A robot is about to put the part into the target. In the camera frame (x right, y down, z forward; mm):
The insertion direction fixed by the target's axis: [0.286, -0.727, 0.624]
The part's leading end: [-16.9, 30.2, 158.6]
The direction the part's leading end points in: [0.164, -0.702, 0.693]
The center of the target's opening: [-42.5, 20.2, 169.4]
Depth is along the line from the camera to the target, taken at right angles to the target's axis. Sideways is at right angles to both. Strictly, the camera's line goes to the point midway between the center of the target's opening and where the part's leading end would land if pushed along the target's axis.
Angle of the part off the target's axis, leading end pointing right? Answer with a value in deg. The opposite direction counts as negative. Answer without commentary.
-5.2

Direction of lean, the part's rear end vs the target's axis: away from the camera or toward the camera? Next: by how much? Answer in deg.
Toward, 6.3°

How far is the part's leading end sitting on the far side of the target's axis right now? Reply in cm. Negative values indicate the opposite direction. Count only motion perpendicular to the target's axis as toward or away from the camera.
-1.18

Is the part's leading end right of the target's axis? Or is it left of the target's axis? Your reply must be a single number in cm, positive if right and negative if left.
2.63
